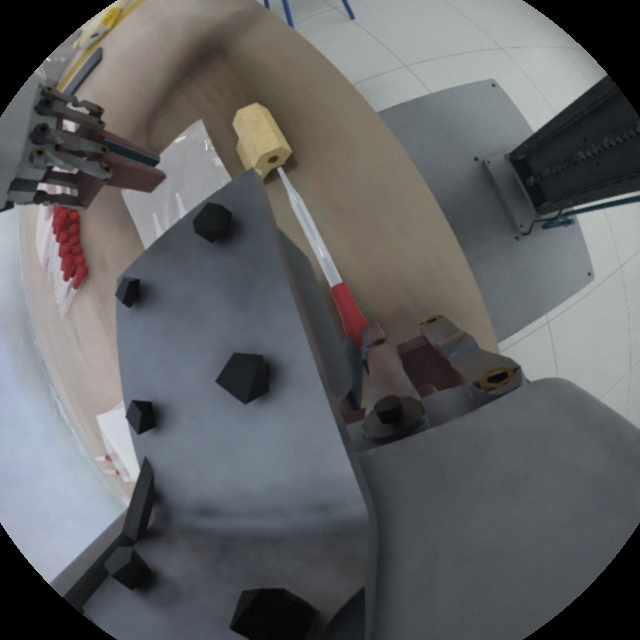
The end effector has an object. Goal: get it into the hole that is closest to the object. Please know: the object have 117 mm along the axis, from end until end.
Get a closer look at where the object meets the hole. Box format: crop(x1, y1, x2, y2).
crop(230, 120, 330, 220)
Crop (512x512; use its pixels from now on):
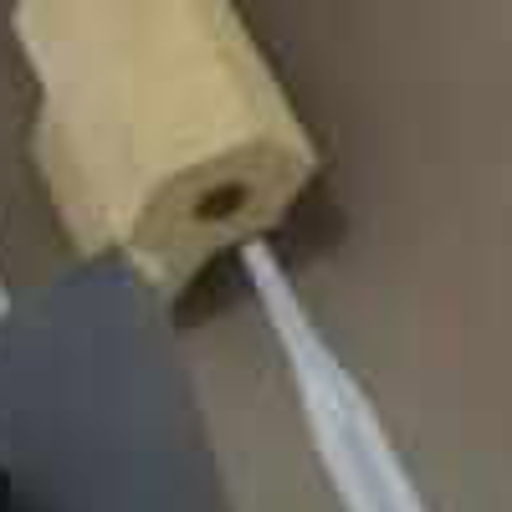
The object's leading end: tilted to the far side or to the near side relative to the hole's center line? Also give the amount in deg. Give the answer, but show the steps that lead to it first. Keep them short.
Leading end at (252, 248)
30 mm back along its center line: (358, 456)
If it were straight, that would be at (358, 455)
The difference has a component of 1.3 px to the far side
At about 2.78 px/mm, that's 1.3 / 2.78 = 0.5 mm
Its rear end leans asin(0.5 / 30) = 1° that way, so its leading end points to the near side
So: near side, 1°
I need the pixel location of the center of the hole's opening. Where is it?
(220, 202)
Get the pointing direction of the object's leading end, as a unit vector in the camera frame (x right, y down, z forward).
[-0.43, -0.90, -0.11]
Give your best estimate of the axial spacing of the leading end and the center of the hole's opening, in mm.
6.1 mm
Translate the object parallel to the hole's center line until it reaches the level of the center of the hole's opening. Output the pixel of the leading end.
(232, 210)
